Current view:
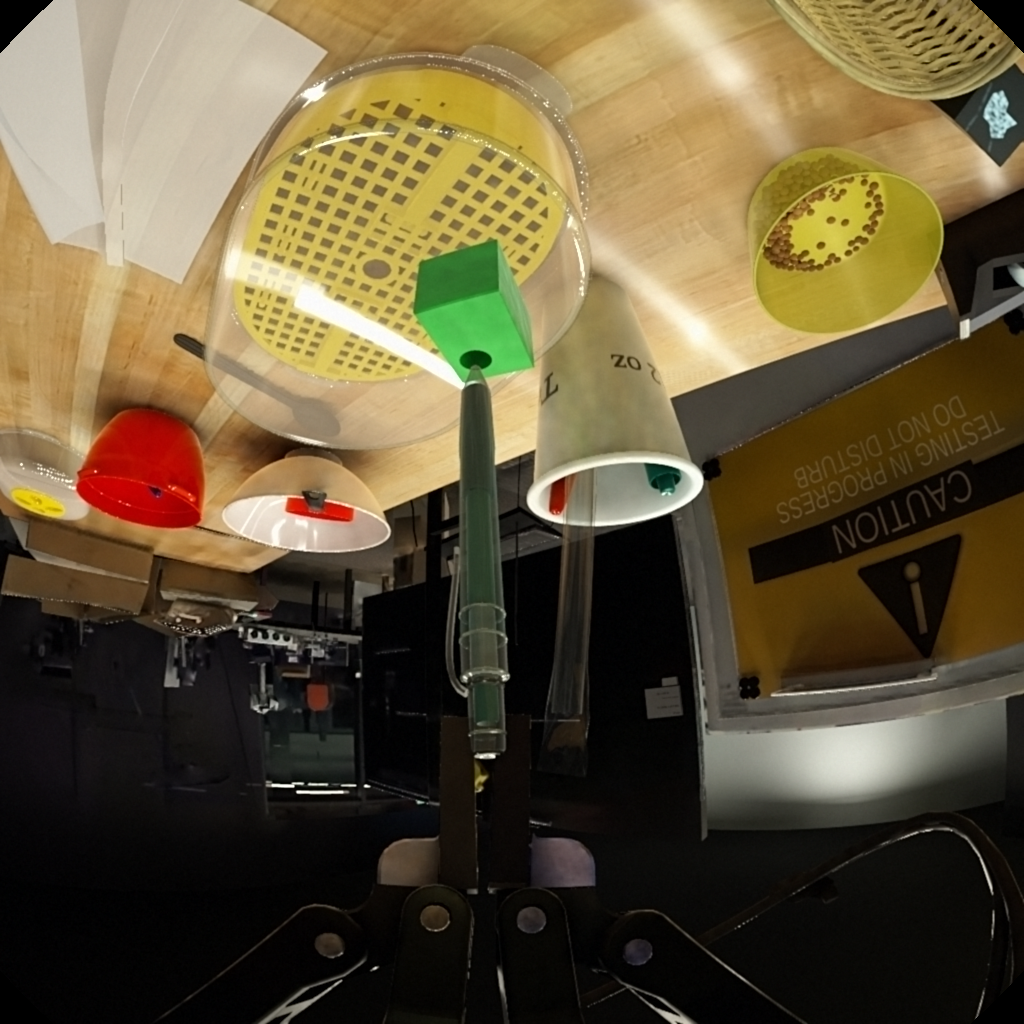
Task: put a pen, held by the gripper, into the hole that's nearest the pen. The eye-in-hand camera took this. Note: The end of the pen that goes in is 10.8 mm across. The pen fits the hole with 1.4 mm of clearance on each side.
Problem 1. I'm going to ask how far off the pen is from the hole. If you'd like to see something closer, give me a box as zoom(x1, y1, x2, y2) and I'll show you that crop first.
zoom(390, 280, 600, 490)
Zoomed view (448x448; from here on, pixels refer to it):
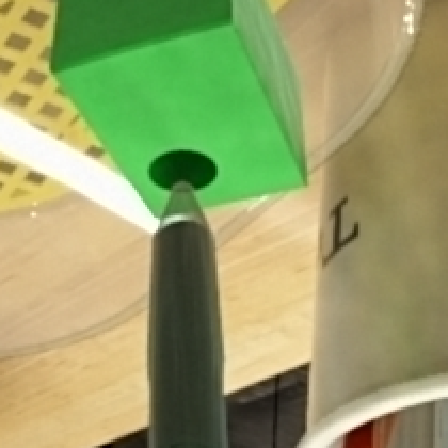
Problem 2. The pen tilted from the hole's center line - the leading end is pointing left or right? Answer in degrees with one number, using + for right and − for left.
0
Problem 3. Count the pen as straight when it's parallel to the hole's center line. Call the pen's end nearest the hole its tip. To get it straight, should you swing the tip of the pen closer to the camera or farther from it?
closer
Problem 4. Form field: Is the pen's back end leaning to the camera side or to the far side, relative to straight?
The back end leans 21° to the camera side.
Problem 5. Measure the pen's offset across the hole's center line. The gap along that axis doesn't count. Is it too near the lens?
Yes
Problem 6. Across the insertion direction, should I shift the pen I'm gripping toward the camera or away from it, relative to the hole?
I should shift it away from the camera.
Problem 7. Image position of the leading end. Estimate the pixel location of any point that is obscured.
(182, 186)
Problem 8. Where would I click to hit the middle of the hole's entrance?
(182, 171)
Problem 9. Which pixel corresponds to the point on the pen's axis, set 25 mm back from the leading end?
(183, 267)
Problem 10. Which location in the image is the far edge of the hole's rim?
(182, 192)
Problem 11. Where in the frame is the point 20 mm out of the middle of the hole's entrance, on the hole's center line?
(182, 256)
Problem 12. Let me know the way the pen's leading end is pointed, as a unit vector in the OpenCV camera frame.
[-0.07, -0.76, 0.65]
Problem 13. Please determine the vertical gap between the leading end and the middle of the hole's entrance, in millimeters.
10
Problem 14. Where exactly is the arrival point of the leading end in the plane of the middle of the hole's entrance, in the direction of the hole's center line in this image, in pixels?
(182, 144)
